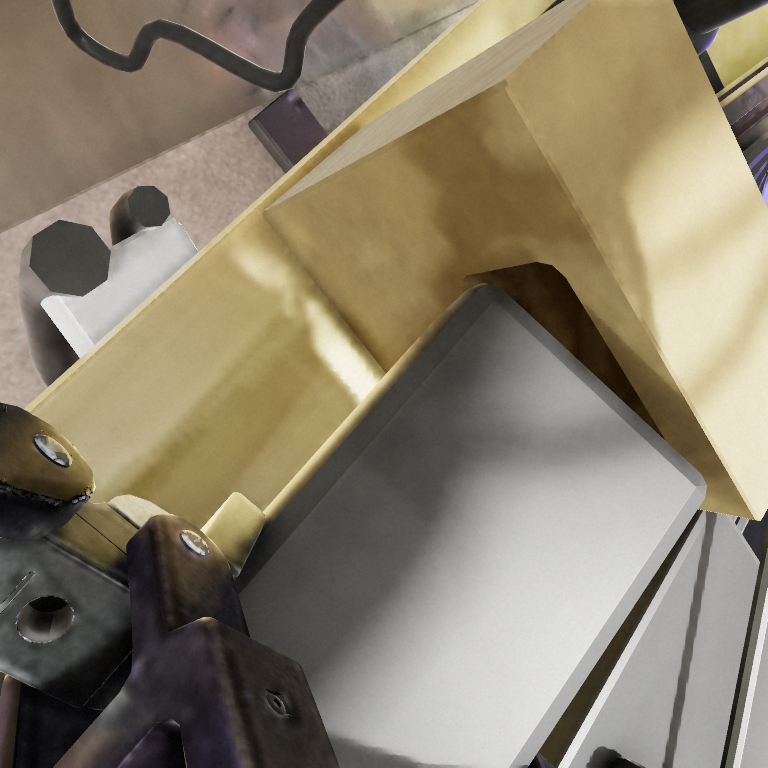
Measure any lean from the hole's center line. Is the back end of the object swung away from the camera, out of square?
Yes

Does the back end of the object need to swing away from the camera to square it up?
No

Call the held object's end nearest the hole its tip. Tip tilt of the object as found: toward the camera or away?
As found, the tip is tilted 5.0° toward the camera.

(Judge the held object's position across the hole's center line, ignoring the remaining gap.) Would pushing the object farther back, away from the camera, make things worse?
No

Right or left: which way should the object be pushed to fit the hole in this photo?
It should be pushed to the left.

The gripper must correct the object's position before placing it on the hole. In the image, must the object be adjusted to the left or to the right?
To the left

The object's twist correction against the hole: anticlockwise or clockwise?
The twist correction is clockwise.

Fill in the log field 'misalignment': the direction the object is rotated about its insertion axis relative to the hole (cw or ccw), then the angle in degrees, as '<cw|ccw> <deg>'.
ccw 20.8

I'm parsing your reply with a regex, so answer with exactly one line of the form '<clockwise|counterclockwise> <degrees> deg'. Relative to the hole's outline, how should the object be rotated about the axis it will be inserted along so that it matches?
clockwise 20.8 deg
